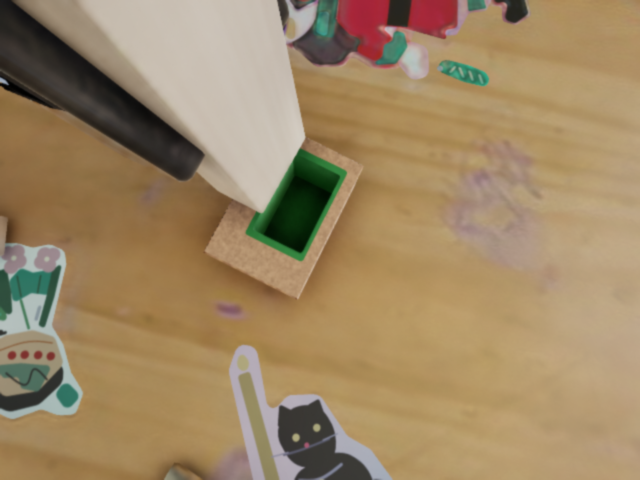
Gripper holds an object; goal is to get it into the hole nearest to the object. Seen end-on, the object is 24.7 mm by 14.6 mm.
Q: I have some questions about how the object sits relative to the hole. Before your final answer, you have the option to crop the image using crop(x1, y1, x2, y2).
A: crop(40, 0, 410, 370)
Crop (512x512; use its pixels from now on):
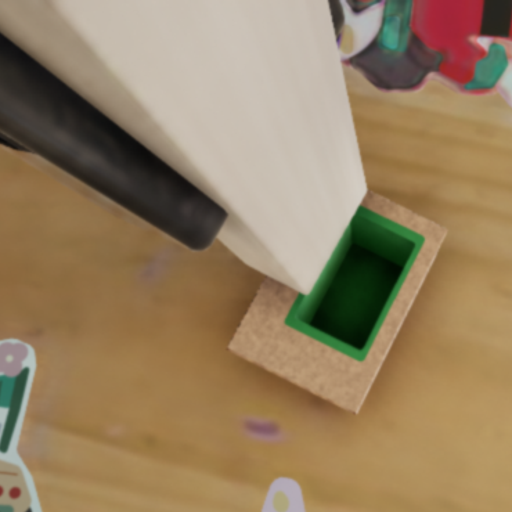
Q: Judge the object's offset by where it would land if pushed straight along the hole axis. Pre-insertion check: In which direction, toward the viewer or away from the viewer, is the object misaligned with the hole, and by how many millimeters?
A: Away from the viewer, 10.8 mm
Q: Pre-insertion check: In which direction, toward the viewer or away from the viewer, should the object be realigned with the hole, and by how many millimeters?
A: Toward the viewer, 10.8 mm
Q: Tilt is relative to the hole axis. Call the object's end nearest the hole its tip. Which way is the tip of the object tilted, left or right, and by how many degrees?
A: Right, 5 degrees
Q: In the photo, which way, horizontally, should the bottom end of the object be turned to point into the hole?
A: Left
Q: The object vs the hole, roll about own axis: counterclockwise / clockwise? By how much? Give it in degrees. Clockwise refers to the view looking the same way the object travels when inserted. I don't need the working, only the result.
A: Clockwise, 2 degrees
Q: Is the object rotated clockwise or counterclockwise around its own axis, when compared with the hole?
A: Clockwise
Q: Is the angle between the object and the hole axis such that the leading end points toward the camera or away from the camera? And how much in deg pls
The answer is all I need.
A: Toward, 3 degrees
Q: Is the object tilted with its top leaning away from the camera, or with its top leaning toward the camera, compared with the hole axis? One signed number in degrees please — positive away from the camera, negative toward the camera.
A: 3
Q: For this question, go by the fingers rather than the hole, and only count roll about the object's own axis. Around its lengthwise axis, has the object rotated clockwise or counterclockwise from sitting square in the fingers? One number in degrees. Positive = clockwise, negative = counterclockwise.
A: 1
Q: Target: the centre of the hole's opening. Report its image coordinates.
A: [355, 279]
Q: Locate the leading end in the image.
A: [307, 226]
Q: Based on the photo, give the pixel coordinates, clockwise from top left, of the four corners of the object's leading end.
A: [305, 159], [368, 190], [308, 297], [244, 264]
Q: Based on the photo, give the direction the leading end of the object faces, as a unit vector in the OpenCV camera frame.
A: [0.05, 0.16, 0.99]
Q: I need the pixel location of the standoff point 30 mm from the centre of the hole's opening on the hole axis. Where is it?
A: [351, 234]
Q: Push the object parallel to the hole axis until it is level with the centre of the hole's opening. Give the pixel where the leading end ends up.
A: [311, 238]
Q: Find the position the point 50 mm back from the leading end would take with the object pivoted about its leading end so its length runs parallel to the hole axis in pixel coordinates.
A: [251, 63]
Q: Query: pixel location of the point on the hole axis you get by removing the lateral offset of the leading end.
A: [354, 270]
